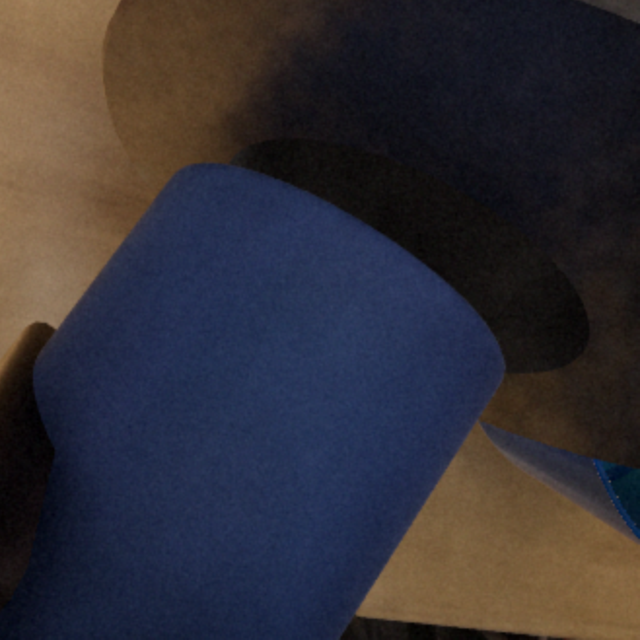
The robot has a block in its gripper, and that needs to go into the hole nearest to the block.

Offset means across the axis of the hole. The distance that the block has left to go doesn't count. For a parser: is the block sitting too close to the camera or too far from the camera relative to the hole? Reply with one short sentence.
It is too close to the camera.
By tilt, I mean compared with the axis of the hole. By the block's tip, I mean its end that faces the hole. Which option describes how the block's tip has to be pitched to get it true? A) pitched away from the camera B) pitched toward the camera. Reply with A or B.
A
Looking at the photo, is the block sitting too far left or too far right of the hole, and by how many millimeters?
Too far left, 4.2 mm
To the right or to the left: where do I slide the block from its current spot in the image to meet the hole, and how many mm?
To the right, 4.2 mm
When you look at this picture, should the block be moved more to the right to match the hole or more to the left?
right
